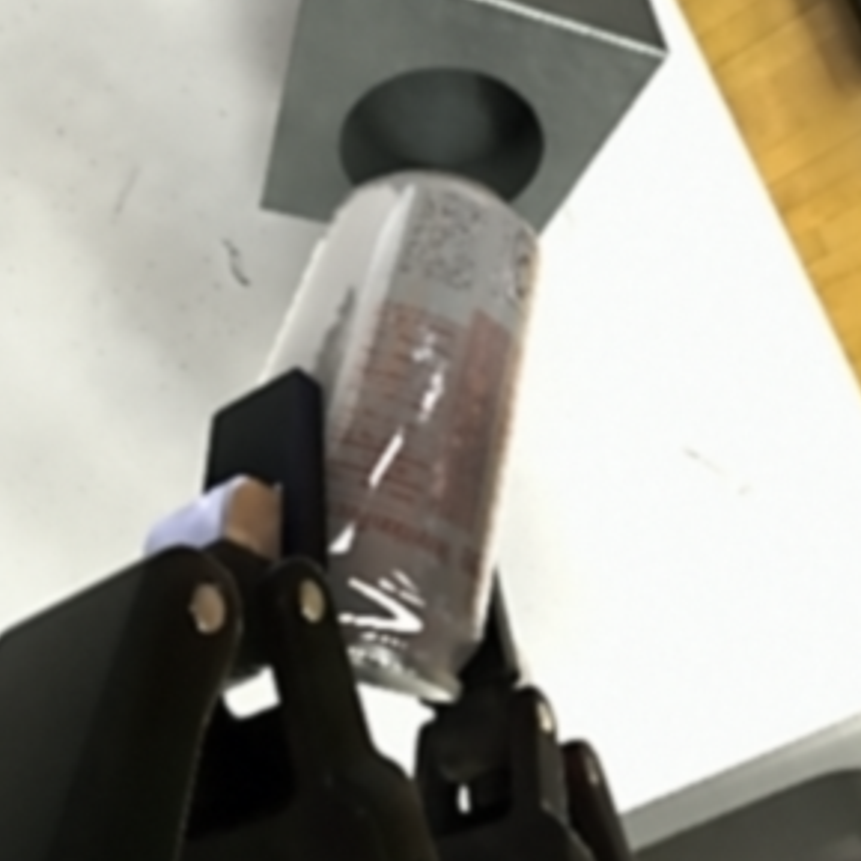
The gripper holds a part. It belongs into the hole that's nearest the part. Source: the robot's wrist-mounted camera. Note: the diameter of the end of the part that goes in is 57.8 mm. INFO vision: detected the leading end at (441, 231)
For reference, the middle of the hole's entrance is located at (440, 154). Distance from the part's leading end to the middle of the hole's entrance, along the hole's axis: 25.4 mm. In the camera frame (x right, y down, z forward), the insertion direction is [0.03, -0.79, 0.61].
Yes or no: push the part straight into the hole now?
No. Swing the part's back end 13 degrees right, pivoting on its leading end. Move the part 4.7 mm closer to the camera. Then push it straight in.

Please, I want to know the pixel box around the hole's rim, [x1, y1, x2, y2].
[338, 67, 543, 222]

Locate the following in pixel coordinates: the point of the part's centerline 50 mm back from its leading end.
(393, 395)

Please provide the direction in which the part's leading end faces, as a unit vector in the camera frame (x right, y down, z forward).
[0.25, -0.79, 0.57]

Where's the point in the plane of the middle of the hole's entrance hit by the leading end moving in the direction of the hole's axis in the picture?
(441, 166)
